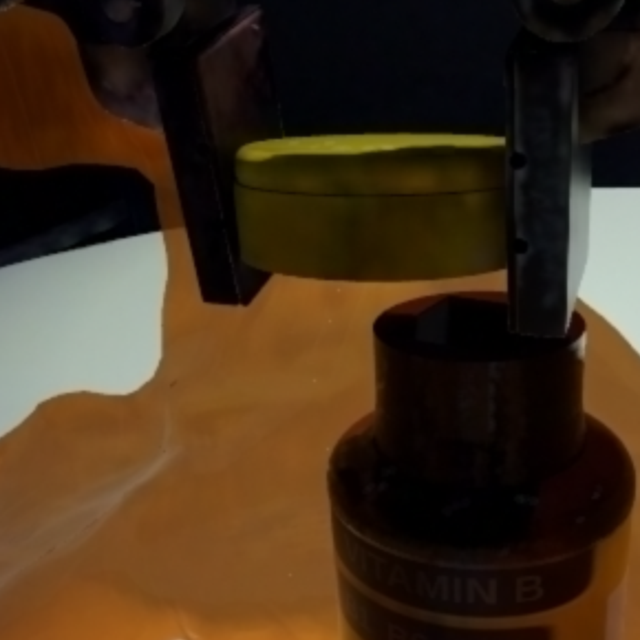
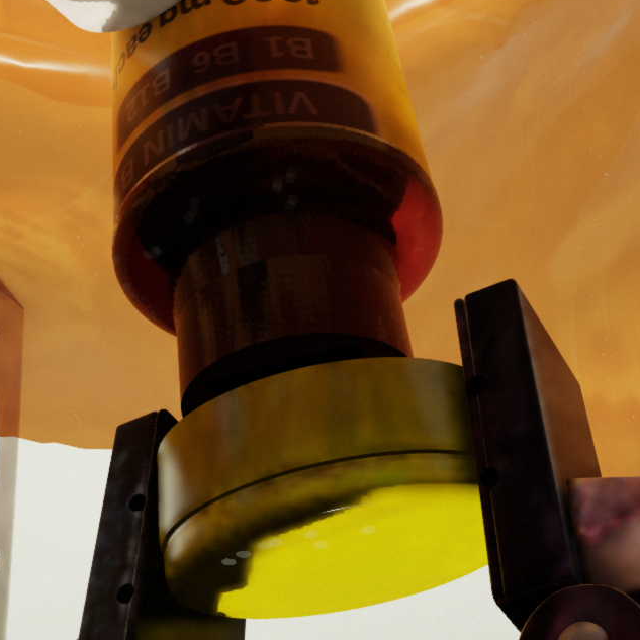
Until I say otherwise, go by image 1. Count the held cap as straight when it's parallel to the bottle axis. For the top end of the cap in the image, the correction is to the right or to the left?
left

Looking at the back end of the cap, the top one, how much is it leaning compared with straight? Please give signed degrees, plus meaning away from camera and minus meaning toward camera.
+4.8°

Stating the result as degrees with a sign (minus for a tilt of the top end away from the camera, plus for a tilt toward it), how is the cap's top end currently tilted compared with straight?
-4.8°

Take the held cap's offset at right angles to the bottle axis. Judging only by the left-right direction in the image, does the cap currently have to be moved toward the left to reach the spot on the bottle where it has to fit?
No

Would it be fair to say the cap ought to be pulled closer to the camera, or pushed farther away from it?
pushed

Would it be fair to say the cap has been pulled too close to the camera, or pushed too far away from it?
pulled

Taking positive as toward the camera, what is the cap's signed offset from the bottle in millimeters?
+11 mm
